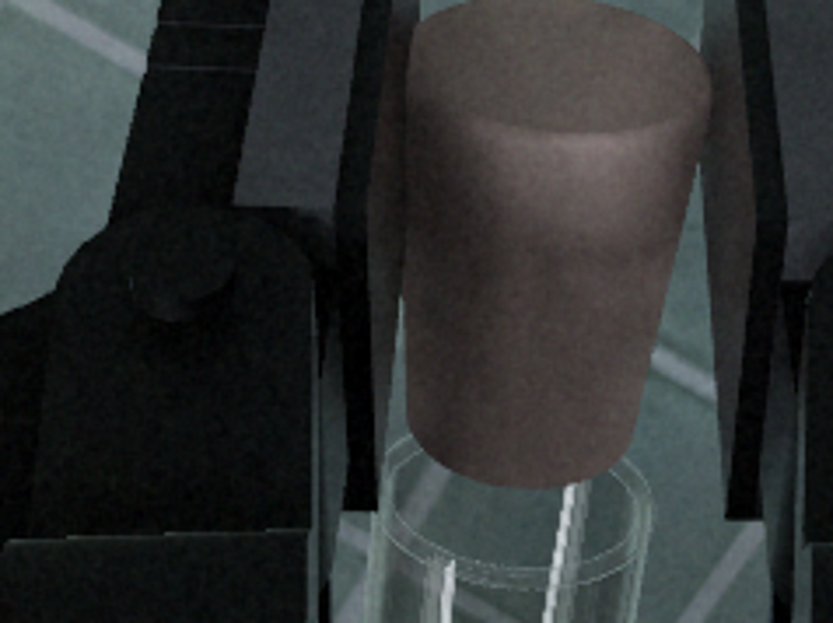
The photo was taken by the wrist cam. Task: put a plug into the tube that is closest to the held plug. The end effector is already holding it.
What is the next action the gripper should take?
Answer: Tilt the plug's tail end 3 degrees farther from the camera, pivoting on its leading end. Move the plug 2 mm closer to the camera. Then slide it straight in.

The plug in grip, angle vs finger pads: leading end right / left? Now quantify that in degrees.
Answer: 4 degrees left
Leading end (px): x=519, y=425
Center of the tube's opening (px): x=514, y=491
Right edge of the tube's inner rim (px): x=637, y=507
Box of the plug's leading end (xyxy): [404, 360, 633, 495]
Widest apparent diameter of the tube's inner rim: 247 px
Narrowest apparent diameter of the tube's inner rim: 138 px
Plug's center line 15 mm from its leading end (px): x=539, y=235
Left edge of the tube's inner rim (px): x=390, y=476
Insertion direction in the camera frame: [-0.12, 0.84, 0.52]
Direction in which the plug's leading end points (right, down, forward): [-0.11, 0.82, 0.57]

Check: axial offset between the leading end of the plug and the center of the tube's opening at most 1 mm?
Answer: No
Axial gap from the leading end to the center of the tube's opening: 4 mm
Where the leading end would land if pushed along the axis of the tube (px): x=512, y=477
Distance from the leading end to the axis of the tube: 2 mm
